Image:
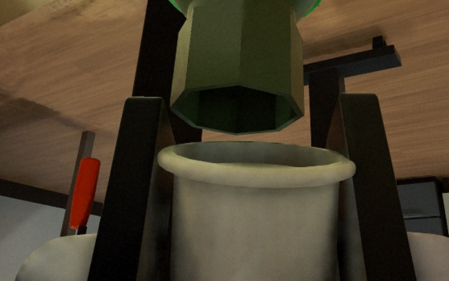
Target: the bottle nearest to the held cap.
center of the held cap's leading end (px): (257, 152)
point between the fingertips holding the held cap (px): (252, 118)
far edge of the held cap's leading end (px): (255, 141)
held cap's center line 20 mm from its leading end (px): (252, 261)
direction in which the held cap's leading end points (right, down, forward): [0.04, -1.00, 0.01]
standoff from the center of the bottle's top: 12 mm
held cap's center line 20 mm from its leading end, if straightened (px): (253, 269)
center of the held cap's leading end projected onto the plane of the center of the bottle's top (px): (258, 92)
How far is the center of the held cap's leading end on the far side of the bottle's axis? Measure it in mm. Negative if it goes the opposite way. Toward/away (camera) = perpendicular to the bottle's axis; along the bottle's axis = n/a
-10
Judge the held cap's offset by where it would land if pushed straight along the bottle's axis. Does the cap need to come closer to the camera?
No.
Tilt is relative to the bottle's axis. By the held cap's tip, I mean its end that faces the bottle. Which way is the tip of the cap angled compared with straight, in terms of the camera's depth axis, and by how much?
Toward the camera, 26°
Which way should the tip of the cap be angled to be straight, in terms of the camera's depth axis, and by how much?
Away from the camera, 26°
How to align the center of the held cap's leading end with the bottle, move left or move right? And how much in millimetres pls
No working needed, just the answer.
left, 4 mm
